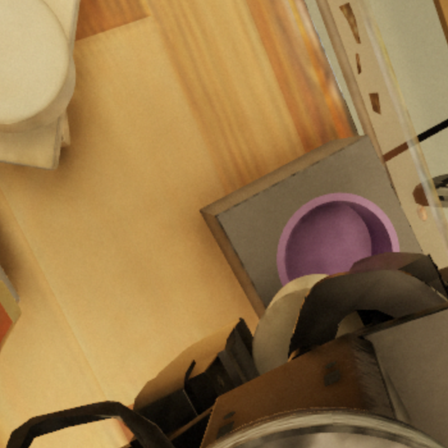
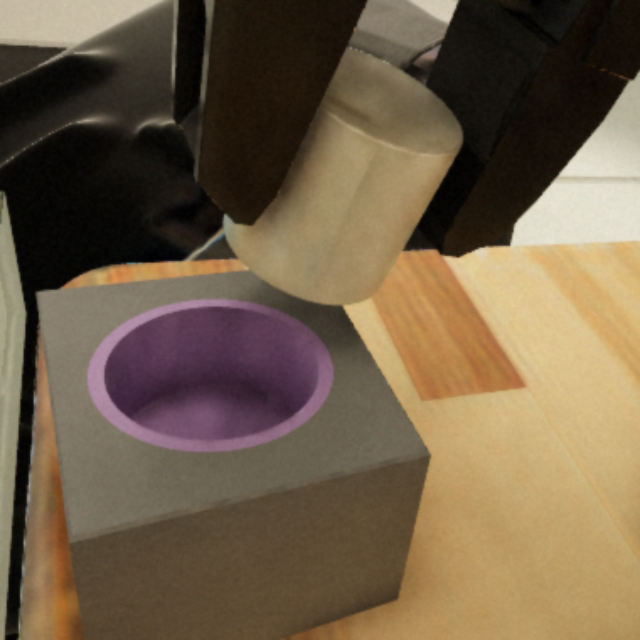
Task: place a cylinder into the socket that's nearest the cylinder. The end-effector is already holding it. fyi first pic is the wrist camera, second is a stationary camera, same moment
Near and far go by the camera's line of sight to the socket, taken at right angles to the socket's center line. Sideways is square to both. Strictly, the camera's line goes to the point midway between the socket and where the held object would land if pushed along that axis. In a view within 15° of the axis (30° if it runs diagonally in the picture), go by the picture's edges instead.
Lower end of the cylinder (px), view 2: (306, 247)
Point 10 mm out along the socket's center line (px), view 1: (350, 261)
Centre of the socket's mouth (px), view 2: (216, 366)
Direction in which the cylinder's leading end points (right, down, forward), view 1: [-0.03, -0.09, 1.00]

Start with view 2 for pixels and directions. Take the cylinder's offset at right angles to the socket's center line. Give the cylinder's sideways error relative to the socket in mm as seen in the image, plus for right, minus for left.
+13.3 mm

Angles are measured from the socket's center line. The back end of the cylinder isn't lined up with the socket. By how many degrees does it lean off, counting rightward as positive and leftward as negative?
+16°
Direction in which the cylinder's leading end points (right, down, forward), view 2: [-0.47, 0.71, 0.52]
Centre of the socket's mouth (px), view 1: (340, 257)
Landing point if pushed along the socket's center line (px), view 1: (304, 316)

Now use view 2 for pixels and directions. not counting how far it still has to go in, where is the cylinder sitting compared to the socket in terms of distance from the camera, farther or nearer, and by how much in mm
farther, 14.6 mm

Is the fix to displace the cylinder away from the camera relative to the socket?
No
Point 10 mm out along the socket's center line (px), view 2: (216, 316)

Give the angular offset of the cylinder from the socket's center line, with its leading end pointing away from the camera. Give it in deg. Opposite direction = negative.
5

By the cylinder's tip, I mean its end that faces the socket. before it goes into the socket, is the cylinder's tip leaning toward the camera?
no
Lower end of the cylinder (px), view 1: (318, 326)
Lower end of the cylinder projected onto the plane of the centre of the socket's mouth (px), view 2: (300, 315)
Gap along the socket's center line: 14.4 mm
